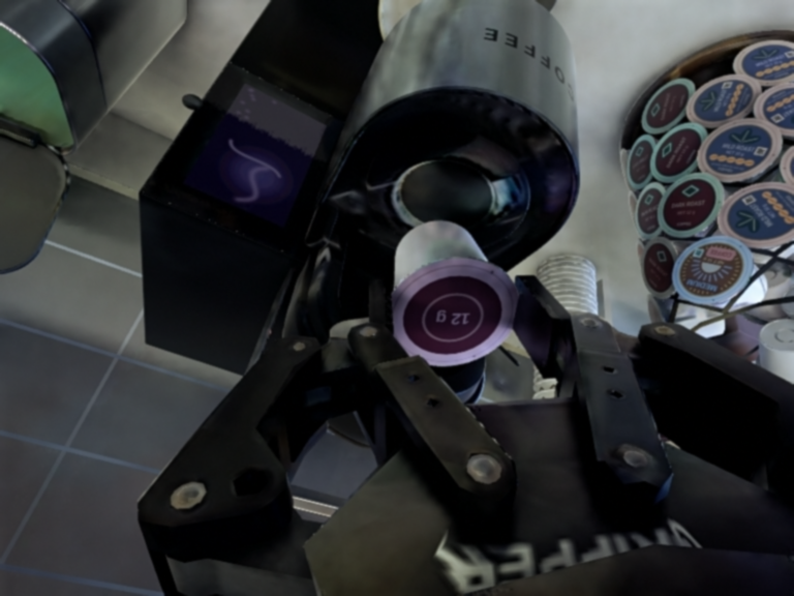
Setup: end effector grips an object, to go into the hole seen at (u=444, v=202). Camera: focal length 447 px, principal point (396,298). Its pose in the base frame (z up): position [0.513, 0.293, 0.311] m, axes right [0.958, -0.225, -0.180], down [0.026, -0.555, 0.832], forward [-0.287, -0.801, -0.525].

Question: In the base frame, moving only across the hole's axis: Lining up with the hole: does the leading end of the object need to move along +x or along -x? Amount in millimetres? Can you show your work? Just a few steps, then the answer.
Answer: Move right ≈ -0.1 mm, along [0.97, -0.26, 0.00]
Move farther from the camera ≈ 9.9 mm, along [-0.26, -0.97, 0.00]
x: -0.1 × 0.97 + 9.9 × -0.26 = -2.7 mm
Final answer: -x, 2.7 mm
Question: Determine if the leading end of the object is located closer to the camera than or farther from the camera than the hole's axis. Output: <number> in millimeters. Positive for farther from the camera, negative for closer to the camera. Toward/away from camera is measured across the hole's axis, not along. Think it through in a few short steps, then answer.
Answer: Leading end at (435,257), hole at (444,202)
Gap along the axis ≈ 44.1 mm
Pushed straight in, it lands at (447,188)
Its miss has a component of 14.1 px closer to the camera
Scale that way ≈ 1.43 px/mm
Offset = 14.1 / 1.43 = 9.9 mm
Final answer: -9.9
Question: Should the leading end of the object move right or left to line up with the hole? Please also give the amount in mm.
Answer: left, 0.1 mm
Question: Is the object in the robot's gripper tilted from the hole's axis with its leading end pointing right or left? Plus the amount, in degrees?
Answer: left, 13°
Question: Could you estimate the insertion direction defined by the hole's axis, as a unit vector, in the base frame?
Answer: [0.00, 0.00, -1.00]
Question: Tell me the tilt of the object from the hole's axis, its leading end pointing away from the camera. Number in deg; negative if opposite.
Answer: 23
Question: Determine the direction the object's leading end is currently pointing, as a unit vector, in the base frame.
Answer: [-0.32, -0.31, -0.90]
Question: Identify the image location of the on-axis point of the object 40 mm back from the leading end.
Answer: (451,310)
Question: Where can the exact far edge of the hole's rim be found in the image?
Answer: (438,236)
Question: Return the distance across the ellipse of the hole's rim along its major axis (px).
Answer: 105 px
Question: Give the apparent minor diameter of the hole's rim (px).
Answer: 75 px
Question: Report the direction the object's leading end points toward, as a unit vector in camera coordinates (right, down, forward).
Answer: [-0.08, -0.58, 0.81]
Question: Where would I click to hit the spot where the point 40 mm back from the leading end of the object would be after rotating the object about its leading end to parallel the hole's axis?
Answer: (422,334)
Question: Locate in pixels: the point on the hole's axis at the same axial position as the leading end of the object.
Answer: (433,269)
